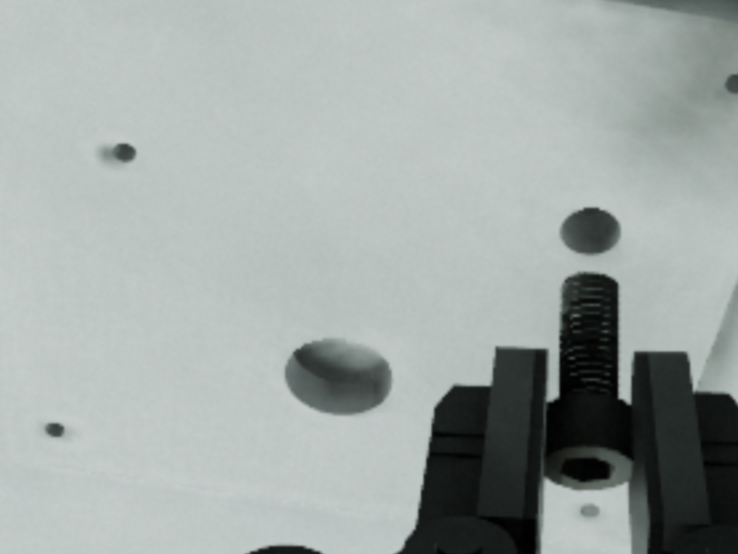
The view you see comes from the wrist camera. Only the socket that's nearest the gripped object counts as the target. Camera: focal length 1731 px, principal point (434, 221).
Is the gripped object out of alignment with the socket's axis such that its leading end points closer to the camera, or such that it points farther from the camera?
closer
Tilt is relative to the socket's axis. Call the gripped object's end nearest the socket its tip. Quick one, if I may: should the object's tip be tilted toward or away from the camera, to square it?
Away
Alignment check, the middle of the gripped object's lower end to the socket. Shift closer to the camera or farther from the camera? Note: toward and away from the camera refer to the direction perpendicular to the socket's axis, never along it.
farther
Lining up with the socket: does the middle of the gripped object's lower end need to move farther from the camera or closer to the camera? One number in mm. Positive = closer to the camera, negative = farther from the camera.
-4.8
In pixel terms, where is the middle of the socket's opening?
(590, 232)
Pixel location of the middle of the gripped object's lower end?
(590, 285)
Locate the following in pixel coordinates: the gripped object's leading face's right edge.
(619, 285)
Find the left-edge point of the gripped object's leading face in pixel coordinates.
(560, 285)
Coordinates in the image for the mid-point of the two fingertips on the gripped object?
(588, 441)
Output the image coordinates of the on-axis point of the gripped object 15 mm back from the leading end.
(588, 381)
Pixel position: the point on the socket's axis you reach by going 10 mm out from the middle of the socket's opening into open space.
(591, 278)
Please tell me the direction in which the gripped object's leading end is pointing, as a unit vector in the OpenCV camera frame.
[0.06, -0.82, 0.57]
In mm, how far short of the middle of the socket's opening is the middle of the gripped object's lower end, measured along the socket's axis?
16.7 mm
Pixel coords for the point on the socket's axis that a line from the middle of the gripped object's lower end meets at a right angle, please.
(592, 311)
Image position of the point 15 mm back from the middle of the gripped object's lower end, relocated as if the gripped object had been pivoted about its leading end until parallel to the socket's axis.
(591, 364)
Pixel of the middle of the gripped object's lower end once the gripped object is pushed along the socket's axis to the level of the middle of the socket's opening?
(588, 206)
